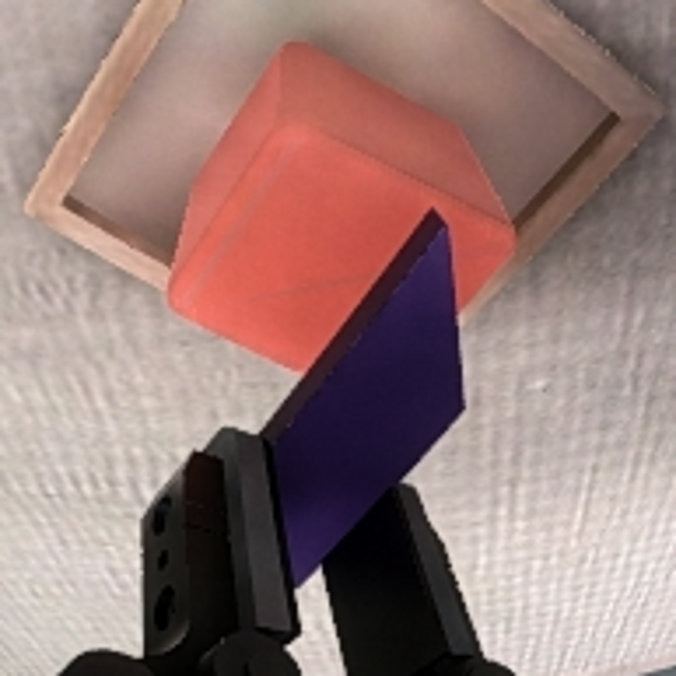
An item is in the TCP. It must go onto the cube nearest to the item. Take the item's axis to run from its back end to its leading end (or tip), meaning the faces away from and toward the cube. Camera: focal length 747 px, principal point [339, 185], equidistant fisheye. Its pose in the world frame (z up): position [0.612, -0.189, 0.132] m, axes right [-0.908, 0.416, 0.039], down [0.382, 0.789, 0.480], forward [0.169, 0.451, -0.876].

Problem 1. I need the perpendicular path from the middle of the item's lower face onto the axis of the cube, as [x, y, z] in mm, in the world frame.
[-1.6, -5.4, 0.0]
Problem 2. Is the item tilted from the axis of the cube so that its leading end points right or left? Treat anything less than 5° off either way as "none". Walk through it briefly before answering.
Leading end at [350, 420]
10 mm back along its center line: [366, 461]
If it were straight, that would be at [353, 466]
The difference has a component of 13.0 px right
At about 6.47 px/mm, that's 13.0 / 6.47 = 2.0 mm
Its back end leans asin(2.0 / 10) = 12° that way, so its leading end points left
Answer: left
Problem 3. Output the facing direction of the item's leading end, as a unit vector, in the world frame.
[0.21, -0.02, -0.98]
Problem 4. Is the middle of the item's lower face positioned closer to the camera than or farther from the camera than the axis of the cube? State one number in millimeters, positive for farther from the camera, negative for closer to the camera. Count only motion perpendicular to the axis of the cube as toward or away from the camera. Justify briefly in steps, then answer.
Leading end at [350, 420], cube at [338, 281]
Gap along the axis ≈ 31.6 mm
Pushed straight on, it lands at [342, 304]
Its miss has a component of 22.9 px farther from the camera
Scale that way ≈ 4.06 px/mm
Offset = 22.9 / 4.06 = 5.6 mm
Answer: 5.6
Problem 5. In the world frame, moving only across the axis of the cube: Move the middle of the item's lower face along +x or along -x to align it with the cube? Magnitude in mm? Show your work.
Move right ≈ -0.5 mm, along [-0.93, 0.37, 0.00]
Move farther from the camera ≈ -5.6 mm, along [0.37, 0.93, 0.00]
x: -0.5 × -0.93 + -5.6 × 0.37 = -1.6 mm
Answer: -x, 1.6 mm
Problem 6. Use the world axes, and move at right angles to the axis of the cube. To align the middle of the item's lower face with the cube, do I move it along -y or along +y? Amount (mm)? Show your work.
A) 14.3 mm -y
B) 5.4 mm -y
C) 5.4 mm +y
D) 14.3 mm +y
Move right ≈ -0.5 mm, along [-0.93, 0.37, 0.00]
Move farther from the camera ≈ -5.6 mm, along [0.37, 0.93, 0.00]
y: -0.5 × 0.37 + -5.6 × 0.93 = -5.4 mm
Answer: B
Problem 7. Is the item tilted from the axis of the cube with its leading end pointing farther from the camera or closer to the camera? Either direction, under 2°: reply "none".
farther
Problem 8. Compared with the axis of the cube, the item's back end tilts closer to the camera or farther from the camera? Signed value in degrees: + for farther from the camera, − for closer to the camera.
-3
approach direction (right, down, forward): [-0.04, -0.48, 0.88]
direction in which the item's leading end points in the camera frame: [-0.23, -0.41, 0.88]
